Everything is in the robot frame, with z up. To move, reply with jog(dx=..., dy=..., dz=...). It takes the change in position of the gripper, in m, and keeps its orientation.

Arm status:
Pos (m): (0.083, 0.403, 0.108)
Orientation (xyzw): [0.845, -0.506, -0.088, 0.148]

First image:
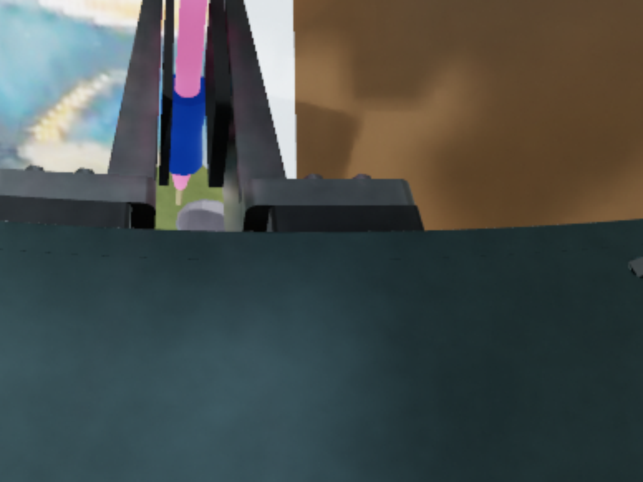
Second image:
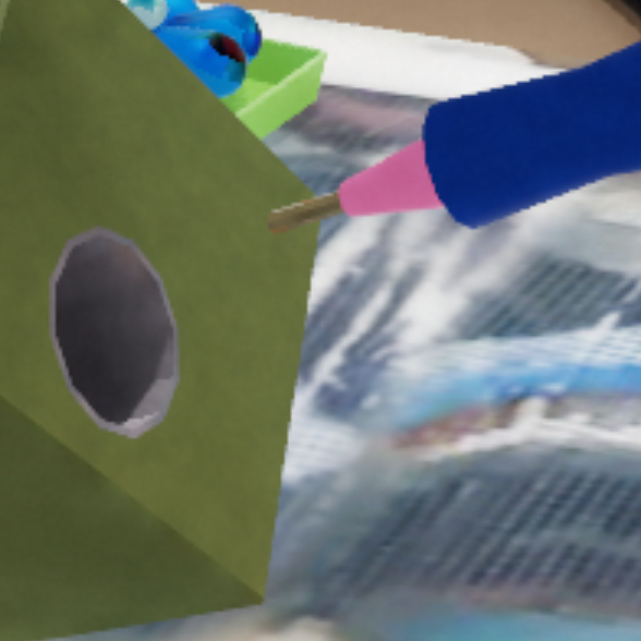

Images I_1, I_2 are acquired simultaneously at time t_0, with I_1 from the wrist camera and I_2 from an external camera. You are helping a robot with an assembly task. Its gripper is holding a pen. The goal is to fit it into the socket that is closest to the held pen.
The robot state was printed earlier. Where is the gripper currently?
(0.083, 0.403, 0.108)
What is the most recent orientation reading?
[0.845, -0.506, -0.088, 0.148]
